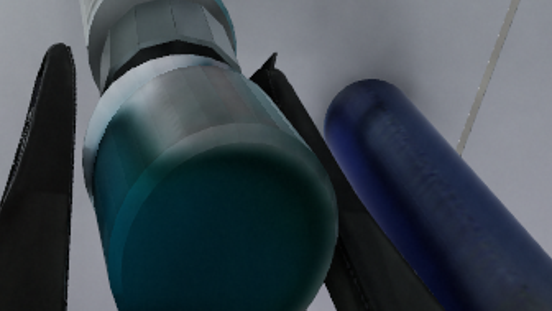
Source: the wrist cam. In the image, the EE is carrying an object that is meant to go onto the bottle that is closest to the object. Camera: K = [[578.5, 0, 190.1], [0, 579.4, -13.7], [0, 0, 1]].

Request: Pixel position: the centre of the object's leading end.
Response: (181, 165)

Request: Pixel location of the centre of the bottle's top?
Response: (174, 101)

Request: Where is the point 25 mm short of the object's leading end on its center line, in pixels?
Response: (218, 271)

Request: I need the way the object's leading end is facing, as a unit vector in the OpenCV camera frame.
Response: [-0.22, -0.30, 0.93]

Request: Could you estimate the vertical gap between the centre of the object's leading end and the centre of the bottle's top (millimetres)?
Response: 19.5 mm

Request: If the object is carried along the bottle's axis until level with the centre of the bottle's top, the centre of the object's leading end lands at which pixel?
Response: (171, 105)

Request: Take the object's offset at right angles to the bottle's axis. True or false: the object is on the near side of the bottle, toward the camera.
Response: False

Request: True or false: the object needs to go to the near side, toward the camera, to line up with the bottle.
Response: True

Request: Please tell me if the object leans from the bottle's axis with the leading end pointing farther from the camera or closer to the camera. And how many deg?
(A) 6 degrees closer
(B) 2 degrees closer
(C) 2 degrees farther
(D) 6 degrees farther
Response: C

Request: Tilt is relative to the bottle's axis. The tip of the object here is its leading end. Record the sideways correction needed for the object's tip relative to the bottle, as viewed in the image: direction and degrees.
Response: Right, 6°

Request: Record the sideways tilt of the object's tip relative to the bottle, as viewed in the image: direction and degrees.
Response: Left, 6°

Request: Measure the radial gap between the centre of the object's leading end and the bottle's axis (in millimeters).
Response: 1.3 mm
